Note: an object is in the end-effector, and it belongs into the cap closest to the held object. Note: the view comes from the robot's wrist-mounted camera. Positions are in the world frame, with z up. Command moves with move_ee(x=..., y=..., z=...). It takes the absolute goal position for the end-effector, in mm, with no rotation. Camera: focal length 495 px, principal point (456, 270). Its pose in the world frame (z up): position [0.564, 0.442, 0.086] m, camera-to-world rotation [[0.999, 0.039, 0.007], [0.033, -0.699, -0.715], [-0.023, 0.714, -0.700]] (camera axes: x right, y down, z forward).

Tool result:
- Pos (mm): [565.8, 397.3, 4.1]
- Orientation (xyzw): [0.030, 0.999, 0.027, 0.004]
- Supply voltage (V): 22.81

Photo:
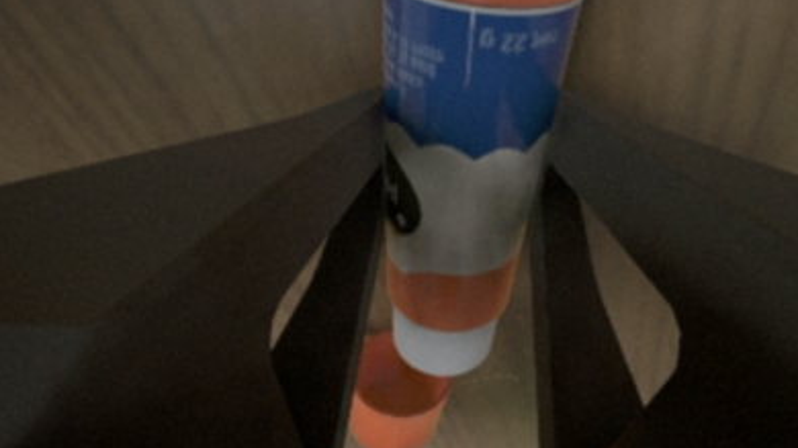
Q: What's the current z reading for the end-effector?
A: 4.1 mm

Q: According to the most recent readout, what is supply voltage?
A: 22.81 V

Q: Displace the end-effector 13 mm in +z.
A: move_ee(x=565.8, y=397.3, z=17.1)
